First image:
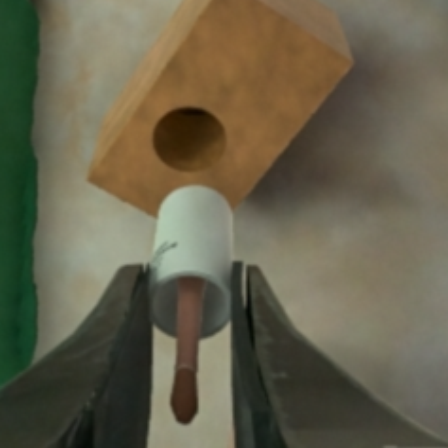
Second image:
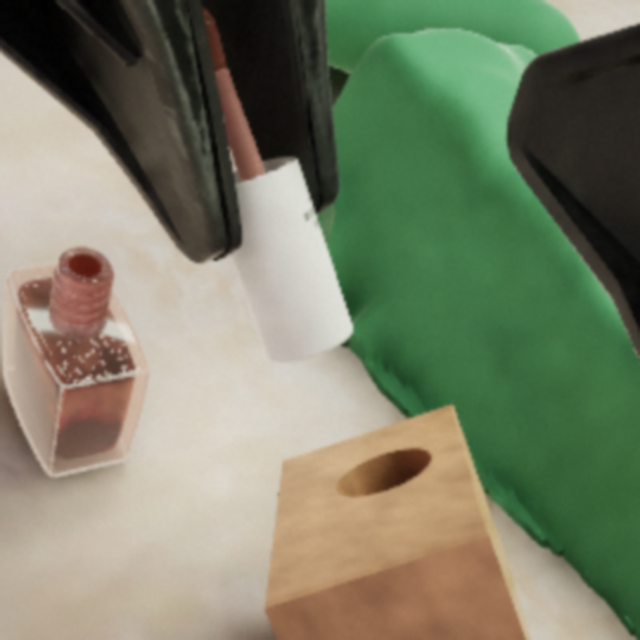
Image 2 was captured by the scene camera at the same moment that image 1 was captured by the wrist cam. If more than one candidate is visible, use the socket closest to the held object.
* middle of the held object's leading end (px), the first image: (195, 216)
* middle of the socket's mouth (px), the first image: (189, 140)
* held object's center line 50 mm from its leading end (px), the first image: (185, 381)
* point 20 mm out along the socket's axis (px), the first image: (186, 185)
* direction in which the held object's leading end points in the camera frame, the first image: [-0.01, -0.45, 0.89]
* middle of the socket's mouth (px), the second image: (383, 472)
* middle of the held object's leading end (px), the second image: (311, 345)
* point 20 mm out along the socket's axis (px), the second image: (344, 367)
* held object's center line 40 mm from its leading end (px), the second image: (233, 119)
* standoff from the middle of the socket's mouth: 24.8 mm
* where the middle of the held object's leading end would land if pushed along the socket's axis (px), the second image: (359, 474)
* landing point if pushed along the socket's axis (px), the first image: (198, 157)
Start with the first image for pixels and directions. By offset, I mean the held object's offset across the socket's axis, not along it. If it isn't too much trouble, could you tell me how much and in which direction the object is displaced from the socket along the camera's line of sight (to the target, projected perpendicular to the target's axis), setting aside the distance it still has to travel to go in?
4.6 mm away from the camera
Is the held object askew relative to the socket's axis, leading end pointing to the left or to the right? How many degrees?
0°
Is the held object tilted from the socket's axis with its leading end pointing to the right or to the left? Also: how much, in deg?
0°
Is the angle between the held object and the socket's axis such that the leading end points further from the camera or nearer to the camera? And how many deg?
further, 3°
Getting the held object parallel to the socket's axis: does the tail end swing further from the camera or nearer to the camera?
further
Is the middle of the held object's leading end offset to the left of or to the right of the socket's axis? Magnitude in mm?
right, 2.3 mm
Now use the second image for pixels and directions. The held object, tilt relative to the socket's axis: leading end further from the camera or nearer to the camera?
further
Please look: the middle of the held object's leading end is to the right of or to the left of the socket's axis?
left
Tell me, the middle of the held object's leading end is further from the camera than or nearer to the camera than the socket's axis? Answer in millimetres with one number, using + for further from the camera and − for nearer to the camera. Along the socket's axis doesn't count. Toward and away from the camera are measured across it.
3.3
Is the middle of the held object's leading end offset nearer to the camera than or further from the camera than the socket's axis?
further
